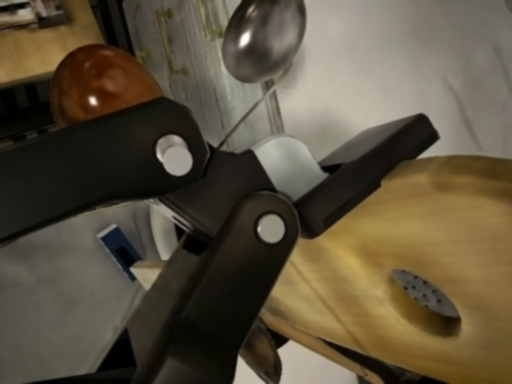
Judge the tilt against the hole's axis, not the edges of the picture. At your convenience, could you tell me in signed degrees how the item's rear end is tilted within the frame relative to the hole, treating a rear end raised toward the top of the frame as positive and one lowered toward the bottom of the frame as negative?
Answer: +9°
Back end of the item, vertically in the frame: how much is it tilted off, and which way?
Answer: 9°, up
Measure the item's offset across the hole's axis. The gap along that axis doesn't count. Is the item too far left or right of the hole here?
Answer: left
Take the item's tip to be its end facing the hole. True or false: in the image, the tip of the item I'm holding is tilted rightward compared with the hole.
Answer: False
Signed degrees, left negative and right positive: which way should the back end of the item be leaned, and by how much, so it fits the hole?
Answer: -4°
